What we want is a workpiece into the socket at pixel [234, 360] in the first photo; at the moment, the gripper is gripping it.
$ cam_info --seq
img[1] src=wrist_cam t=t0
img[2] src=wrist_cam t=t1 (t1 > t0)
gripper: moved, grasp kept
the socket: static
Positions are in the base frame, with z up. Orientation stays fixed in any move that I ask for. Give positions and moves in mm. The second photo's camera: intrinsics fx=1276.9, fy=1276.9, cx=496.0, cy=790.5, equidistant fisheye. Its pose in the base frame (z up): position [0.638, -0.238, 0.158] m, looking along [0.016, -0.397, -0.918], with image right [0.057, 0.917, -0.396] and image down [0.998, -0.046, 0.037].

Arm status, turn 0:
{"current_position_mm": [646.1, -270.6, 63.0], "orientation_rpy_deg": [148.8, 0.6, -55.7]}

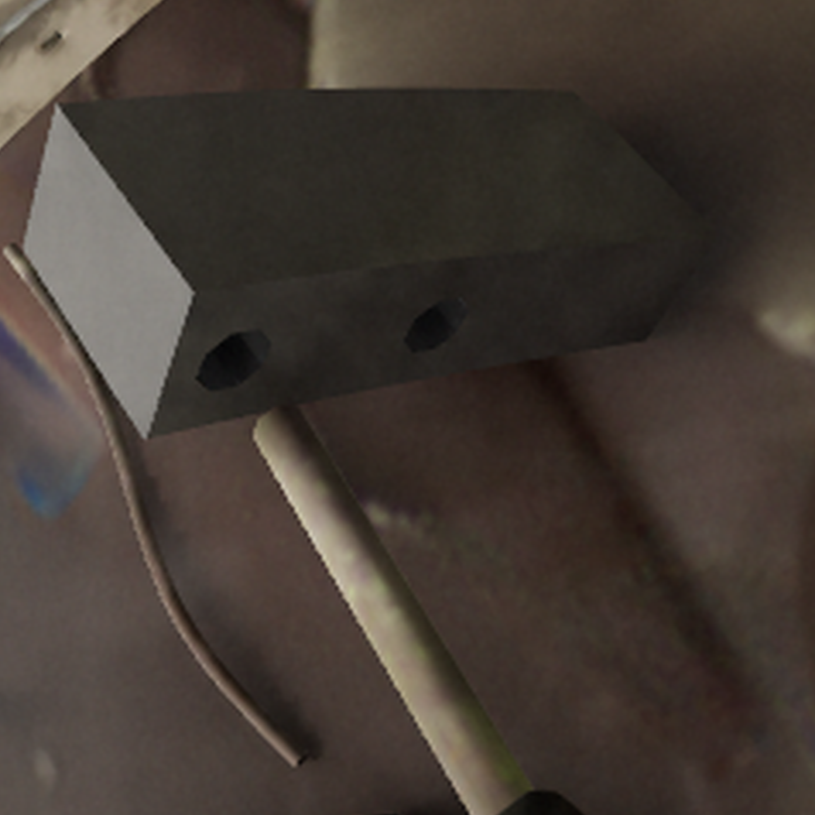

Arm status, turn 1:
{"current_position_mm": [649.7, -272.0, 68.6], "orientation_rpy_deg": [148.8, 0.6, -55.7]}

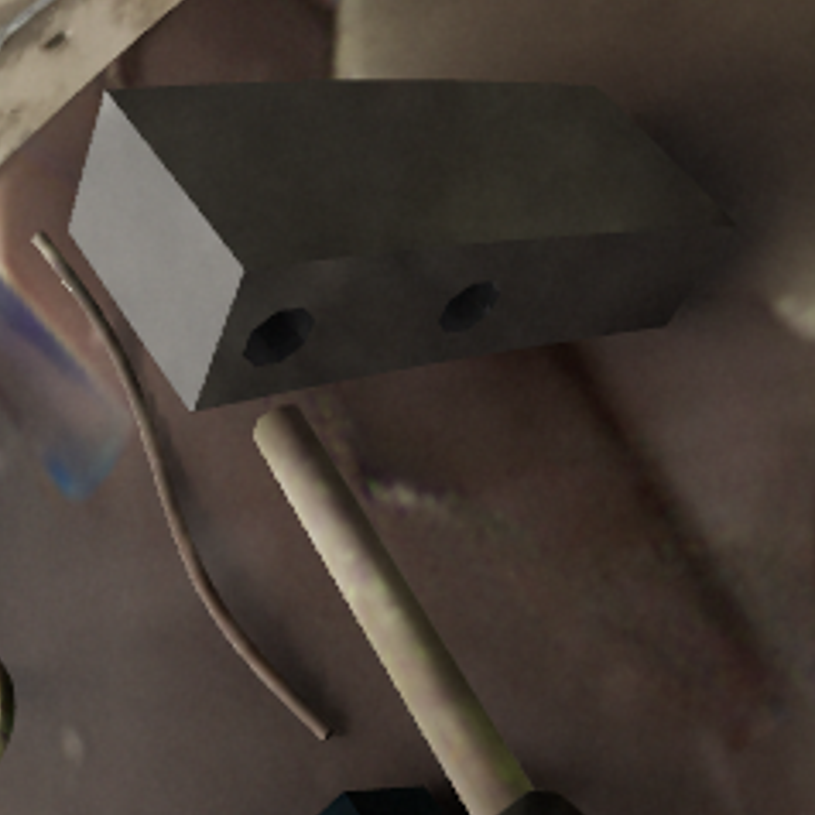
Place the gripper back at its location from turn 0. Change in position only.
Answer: [-3.6, 1.4, -5.6]
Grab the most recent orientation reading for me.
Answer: [148.8, 0.6, -55.7]
